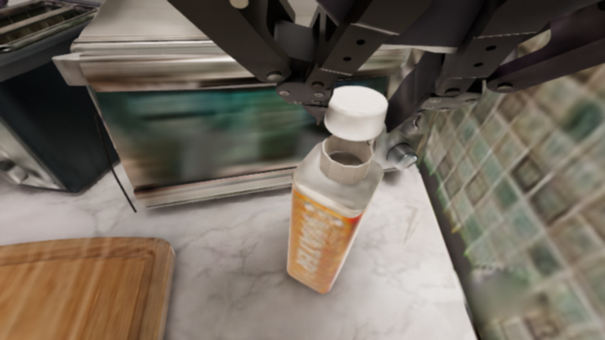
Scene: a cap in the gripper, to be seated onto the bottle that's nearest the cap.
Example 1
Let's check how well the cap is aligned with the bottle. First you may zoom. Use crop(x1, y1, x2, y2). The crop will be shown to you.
crop(310, 80, 430, 200)
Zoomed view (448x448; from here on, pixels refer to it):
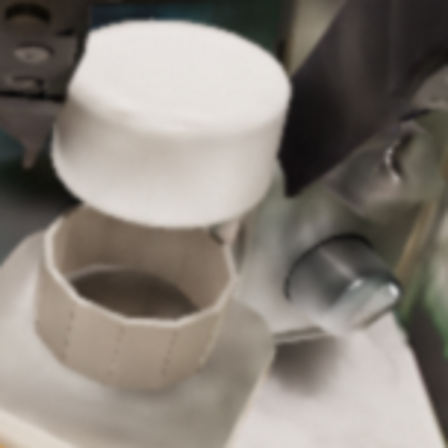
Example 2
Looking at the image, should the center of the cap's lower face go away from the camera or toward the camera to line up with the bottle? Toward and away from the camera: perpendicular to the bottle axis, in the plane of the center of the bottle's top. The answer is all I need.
toward
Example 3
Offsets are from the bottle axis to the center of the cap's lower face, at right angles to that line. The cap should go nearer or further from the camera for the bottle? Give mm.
Nearer, 17.7 mm.
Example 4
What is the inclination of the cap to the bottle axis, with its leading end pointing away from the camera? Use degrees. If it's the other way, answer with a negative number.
-2
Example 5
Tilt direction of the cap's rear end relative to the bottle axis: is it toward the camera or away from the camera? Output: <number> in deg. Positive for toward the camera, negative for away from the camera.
-2
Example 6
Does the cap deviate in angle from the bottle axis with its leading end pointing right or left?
right
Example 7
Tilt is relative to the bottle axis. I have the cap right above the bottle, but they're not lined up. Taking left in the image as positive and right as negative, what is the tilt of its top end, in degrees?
4°
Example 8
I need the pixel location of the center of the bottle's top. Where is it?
(140, 257)
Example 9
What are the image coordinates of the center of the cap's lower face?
(159, 166)
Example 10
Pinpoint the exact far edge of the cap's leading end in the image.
(174, 113)
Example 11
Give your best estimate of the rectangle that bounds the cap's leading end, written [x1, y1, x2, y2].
[51, 110, 269, 231]
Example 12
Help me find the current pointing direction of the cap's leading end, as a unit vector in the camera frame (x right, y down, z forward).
[-0.03, 0.74, 0.68]
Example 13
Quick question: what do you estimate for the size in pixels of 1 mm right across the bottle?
5.4
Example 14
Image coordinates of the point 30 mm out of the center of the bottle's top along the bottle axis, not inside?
(176, 122)
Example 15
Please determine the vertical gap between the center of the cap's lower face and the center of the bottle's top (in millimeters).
8.7 mm
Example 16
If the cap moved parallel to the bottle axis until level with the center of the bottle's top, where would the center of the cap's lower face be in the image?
(150, 201)
